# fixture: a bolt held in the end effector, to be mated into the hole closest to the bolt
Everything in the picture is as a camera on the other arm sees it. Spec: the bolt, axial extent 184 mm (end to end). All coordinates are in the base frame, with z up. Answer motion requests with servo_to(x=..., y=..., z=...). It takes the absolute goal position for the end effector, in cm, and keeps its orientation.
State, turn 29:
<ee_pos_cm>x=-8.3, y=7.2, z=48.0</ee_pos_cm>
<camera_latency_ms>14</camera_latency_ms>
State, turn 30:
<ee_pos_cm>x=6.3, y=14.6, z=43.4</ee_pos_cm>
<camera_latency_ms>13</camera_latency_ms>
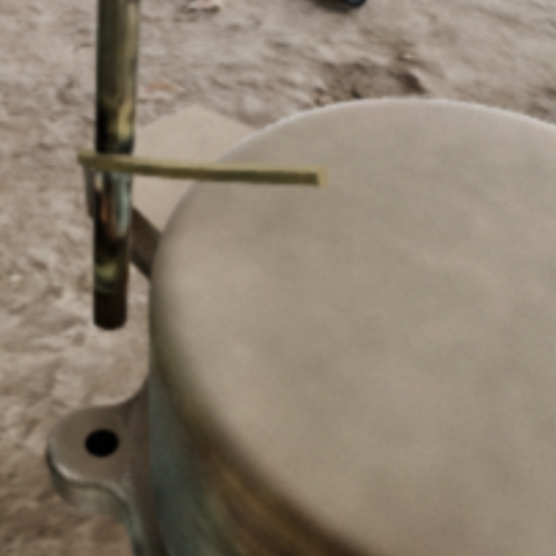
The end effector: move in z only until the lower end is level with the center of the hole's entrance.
servo_to(x=6.3, y=14.6, z=41.0)
